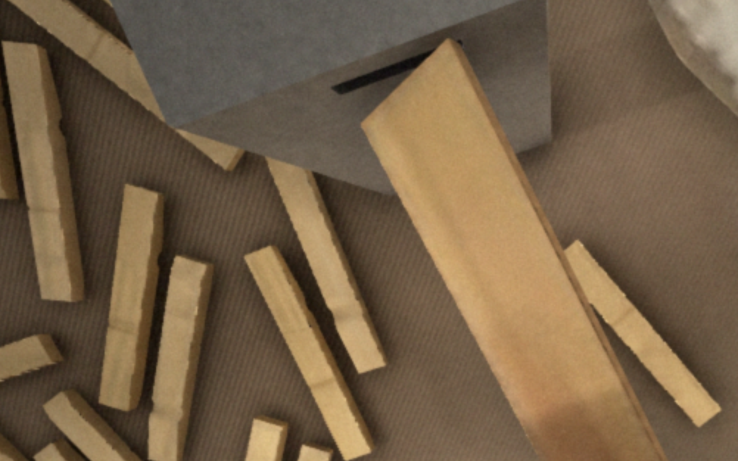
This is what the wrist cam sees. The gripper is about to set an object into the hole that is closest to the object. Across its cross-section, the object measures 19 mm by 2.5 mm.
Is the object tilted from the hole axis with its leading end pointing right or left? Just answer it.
Left

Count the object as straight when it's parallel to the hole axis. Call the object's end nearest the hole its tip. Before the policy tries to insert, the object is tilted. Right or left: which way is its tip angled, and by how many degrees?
Left, 8 degrees

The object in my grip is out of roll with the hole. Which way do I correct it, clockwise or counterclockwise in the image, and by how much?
Clockwise, by 23°.

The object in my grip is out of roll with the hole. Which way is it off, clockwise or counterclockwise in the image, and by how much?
Counterclockwise, by 23°.
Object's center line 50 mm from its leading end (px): (568, 396)
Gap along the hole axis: 3 mm

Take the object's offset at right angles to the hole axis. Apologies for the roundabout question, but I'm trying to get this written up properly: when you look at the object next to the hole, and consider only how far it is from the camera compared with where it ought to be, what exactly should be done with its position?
Move it farther from the camera
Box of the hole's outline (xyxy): [329, 39, 465, 95]
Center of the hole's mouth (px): (398, 68)
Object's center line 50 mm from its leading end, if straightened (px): (520, 407)
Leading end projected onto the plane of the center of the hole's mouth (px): (398, 62)

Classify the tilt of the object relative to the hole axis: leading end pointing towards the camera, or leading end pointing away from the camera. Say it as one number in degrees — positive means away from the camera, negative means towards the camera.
6

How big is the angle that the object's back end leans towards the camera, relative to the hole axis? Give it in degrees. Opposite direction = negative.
6
